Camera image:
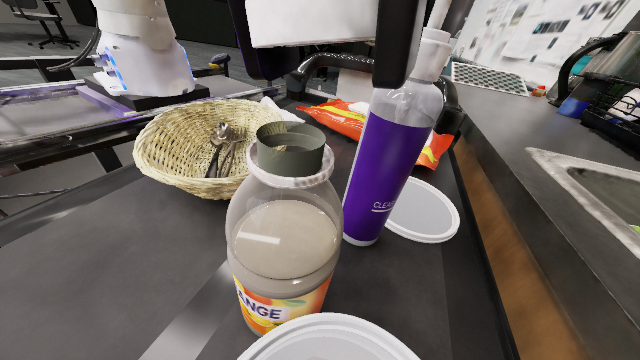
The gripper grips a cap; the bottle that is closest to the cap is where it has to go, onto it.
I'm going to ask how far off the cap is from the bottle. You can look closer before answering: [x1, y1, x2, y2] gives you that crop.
[170, 0, 480, 310]
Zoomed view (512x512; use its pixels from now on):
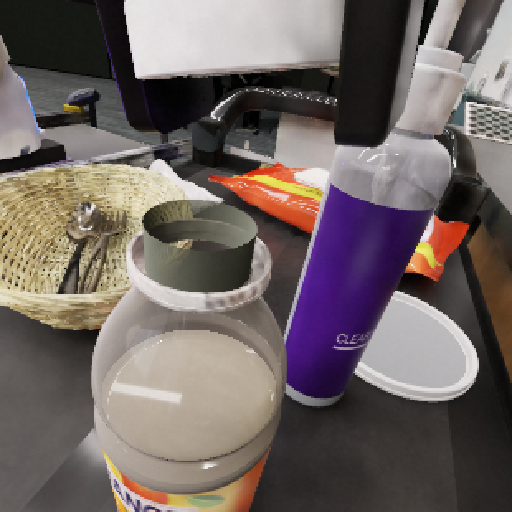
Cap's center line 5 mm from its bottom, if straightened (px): (252, 32)
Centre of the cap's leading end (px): (248, 72)
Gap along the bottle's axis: 37.4 mm
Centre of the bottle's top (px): (202, 250)
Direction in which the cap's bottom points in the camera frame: [0.06, 0.83, 0.55]
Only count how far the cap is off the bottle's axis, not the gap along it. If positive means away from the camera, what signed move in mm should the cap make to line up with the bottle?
+7.4 mm
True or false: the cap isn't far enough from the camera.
True
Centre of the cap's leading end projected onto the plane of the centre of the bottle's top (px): (226, 269)
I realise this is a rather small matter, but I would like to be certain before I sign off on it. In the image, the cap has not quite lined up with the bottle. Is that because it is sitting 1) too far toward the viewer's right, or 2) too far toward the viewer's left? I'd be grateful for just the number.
1
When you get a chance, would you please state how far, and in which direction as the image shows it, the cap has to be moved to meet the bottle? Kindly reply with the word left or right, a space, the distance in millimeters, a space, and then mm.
left 5.8 mm
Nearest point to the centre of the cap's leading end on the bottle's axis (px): (213, 63)
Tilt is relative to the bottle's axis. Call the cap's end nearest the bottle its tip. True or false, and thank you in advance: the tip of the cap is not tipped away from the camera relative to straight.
True
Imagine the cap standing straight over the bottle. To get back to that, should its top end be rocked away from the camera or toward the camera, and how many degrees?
Toward the camera, 5 degrees.
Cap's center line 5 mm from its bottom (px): (246, 32)
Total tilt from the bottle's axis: 12°
